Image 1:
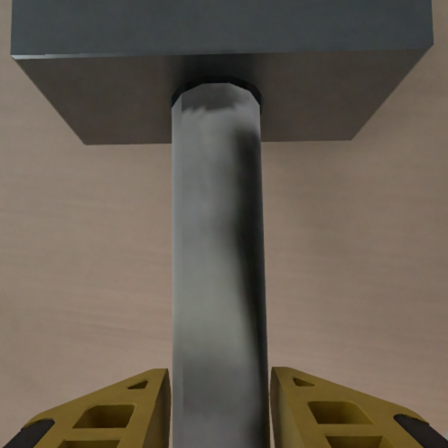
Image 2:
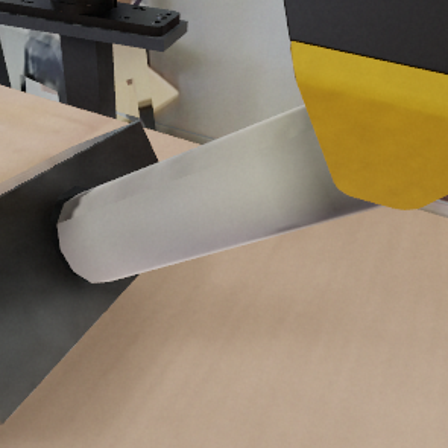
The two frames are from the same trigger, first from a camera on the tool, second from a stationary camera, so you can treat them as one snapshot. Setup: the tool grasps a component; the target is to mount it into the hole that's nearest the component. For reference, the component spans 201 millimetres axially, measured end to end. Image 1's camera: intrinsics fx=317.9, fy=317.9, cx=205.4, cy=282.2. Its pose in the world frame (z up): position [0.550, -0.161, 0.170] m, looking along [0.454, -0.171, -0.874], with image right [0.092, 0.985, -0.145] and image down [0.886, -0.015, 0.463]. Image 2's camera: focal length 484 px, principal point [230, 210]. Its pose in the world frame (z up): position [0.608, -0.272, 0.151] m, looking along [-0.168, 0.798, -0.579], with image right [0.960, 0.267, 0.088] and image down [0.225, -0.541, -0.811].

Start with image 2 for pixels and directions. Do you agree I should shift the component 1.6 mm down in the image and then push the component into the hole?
No. That move goes the wrong way. Swing the component's tail end 2 degrees down in the image, pivoting on its leading end. Move the component 1.6 mm up in the image. Then guide it straight in.
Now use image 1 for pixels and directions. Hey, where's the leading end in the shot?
[215, 113]
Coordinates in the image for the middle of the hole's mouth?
[216, 108]
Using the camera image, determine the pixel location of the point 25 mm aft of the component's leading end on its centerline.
[215, 191]
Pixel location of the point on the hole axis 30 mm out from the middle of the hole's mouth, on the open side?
[216, 205]
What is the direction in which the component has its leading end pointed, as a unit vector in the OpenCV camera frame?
[0.00, -0.99, 0.11]
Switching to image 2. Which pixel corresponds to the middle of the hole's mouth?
[89, 233]
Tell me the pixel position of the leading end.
[93, 238]
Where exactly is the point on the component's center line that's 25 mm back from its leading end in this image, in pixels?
[160, 216]
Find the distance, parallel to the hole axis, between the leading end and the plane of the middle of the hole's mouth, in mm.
0.7 mm
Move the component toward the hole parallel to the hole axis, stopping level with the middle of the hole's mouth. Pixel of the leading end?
[91, 238]
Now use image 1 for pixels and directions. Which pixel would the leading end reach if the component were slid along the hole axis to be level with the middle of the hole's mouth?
[215, 111]
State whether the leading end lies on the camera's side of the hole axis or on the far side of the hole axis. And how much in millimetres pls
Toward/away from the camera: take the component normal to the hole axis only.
1.6 mm to the far side
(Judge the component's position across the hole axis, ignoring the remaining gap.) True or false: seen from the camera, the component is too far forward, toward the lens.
False
